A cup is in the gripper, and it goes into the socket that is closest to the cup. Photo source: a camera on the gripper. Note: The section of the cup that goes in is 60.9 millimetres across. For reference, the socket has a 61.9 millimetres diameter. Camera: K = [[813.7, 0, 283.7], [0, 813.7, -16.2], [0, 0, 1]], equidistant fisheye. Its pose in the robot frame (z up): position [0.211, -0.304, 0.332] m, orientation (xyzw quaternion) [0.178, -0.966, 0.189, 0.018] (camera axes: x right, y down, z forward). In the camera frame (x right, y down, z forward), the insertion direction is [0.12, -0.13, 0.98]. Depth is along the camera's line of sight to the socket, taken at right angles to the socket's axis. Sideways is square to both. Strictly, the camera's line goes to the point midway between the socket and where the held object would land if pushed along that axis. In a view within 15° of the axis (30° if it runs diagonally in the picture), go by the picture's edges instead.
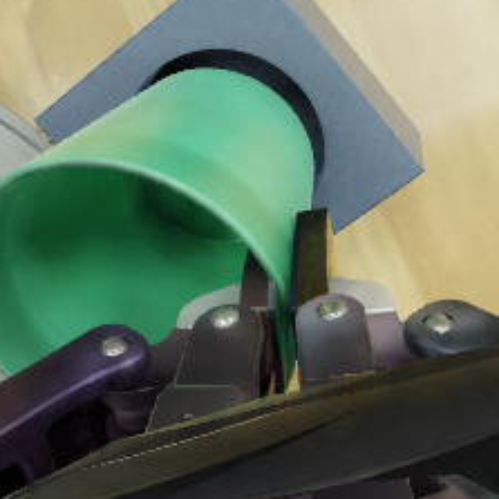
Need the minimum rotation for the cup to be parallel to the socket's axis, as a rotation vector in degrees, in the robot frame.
[5, -1, 0]
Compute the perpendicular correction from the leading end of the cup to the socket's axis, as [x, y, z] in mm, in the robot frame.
[0.4, -0.4, 0.2]
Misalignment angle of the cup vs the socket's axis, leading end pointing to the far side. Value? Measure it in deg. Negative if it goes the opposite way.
-5
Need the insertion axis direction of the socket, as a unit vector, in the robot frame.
[-0.04, -0.52, -0.85]
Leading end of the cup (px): (217, 159)
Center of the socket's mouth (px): (222, 149)
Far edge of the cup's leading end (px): (175, 228)
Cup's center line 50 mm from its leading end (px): (165, 242)
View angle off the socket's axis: 22°
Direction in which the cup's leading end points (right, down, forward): [0.17, -0.20, 0.96]
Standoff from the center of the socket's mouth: 7.8 mm
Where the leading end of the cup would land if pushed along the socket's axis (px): (222, 150)
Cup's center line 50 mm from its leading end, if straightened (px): (175, 229)
